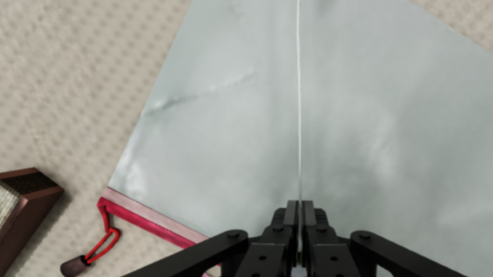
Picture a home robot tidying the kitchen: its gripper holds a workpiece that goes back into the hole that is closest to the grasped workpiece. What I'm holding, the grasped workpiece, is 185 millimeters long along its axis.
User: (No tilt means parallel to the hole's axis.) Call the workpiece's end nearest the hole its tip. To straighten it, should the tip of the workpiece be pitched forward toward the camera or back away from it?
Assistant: The tip should be pitched forward toward the camera.
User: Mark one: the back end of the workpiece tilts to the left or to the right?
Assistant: left
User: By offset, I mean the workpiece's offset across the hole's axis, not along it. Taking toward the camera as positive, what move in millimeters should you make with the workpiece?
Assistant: 2.4 mm
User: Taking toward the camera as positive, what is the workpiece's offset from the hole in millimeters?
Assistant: -2.4 mm
